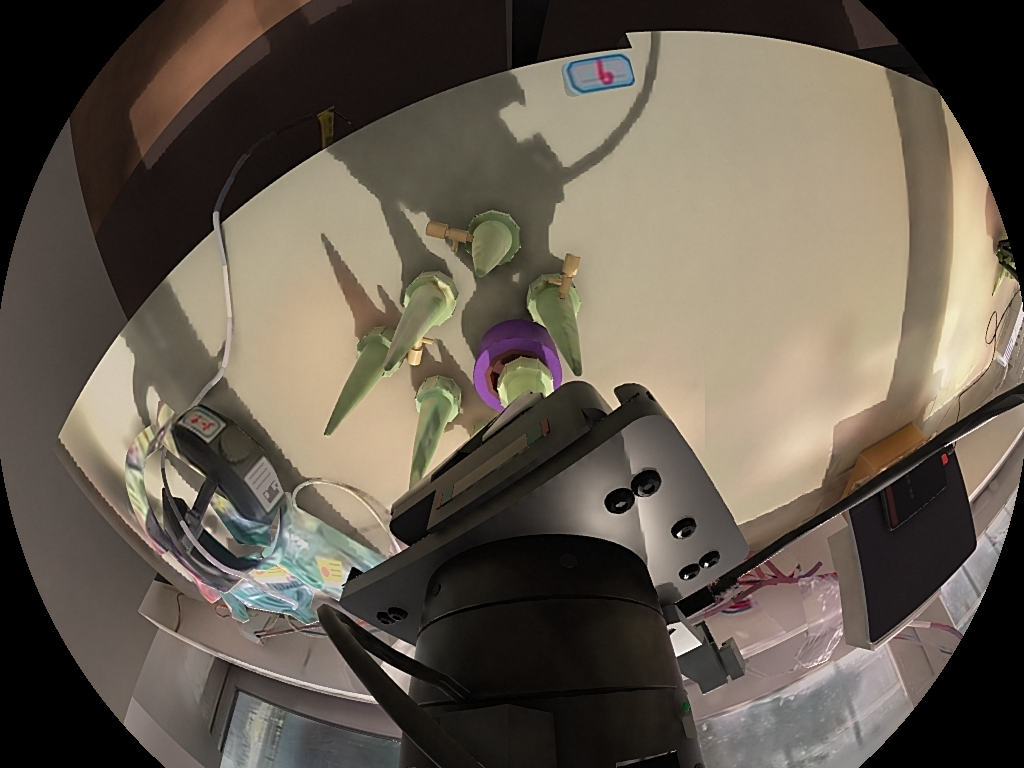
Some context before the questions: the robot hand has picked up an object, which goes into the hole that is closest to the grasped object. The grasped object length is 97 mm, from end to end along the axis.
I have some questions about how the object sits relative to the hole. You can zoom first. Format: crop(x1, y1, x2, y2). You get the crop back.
crop(460, 320, 590, 450)
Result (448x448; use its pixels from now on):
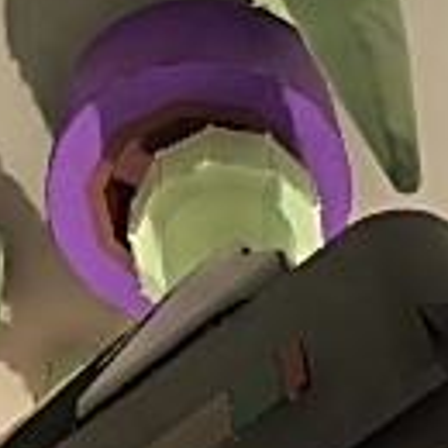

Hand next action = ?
Tilt the object's back end 8 degrees farther from the camera, pivoting on its leading end. Shift the object 4.5 mm left. Then slide it straight in.
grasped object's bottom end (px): (225,213)
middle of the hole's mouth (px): (199,201)
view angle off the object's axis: 23 degrees
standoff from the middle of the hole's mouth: 4.6 mm
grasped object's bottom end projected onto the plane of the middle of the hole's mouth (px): (224,199)
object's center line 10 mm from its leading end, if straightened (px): (228,244)
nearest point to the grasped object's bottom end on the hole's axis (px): (199,214)
